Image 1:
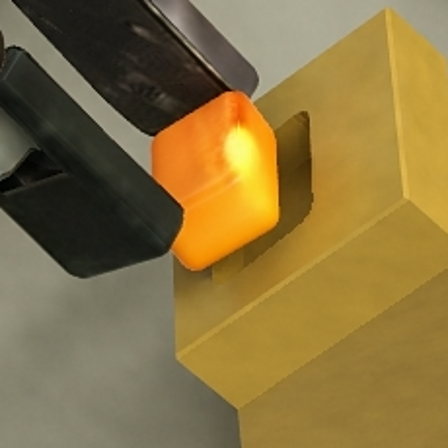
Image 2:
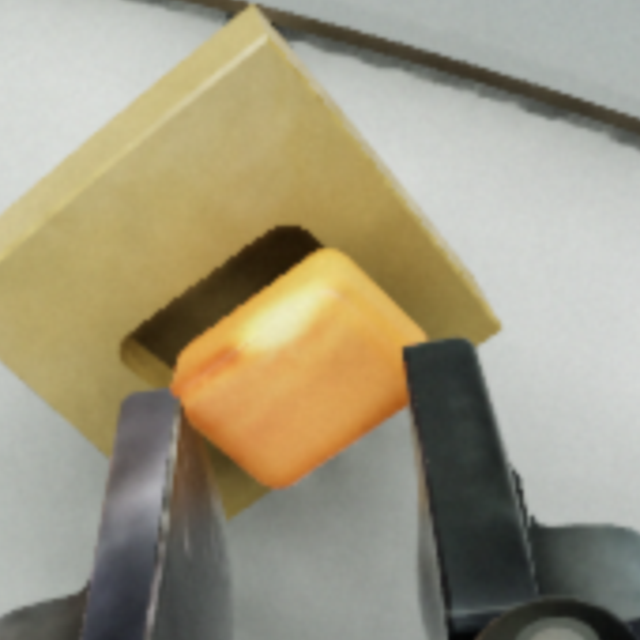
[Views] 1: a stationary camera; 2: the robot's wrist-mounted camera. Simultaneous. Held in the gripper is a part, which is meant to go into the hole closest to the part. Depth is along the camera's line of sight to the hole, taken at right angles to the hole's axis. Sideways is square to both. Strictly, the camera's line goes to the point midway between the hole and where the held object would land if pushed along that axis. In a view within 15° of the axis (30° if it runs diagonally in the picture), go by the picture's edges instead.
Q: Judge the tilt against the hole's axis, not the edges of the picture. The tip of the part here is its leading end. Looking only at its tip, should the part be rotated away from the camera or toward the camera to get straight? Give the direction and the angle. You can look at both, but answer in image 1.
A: Toward the camera, 5.4°

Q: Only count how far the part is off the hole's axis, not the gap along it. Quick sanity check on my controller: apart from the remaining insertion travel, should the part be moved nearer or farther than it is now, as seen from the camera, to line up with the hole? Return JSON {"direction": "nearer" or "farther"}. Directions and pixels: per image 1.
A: {"direction": "farther"}

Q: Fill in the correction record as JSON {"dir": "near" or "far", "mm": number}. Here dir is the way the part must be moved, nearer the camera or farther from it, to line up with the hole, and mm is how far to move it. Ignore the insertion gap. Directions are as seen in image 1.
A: {"dir": "far", "mm": 2.4}

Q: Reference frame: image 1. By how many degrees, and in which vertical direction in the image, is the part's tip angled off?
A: 7.8° down

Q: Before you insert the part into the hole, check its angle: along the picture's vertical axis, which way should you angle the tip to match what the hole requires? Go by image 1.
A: Up

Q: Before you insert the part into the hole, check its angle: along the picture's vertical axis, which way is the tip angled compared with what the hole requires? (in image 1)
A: Down

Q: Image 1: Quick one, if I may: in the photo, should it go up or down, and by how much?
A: Up, 3.3 mm
